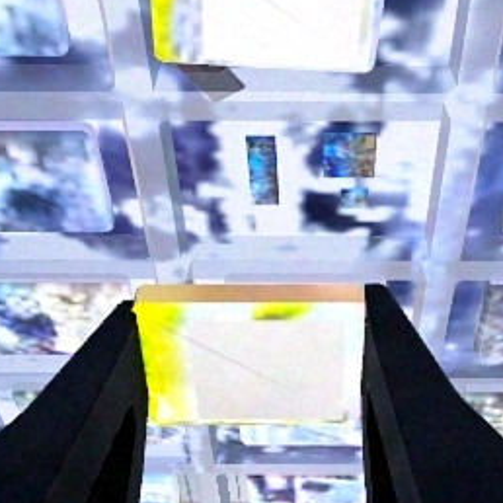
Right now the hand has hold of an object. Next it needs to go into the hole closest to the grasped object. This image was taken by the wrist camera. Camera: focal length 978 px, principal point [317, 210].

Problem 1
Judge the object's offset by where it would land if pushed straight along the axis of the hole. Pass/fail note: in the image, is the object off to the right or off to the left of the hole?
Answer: Off to the left
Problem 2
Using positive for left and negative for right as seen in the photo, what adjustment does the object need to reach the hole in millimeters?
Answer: -7 mm
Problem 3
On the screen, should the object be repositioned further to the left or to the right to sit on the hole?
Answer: It should be repositioned further to the right.
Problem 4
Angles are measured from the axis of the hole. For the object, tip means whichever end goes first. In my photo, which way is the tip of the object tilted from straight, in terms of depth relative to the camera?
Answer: Away from the camera
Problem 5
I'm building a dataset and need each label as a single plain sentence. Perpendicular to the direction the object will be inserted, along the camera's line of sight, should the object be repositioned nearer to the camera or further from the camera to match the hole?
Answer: It should be repositioned further from the camera.
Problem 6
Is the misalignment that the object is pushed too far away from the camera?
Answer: No
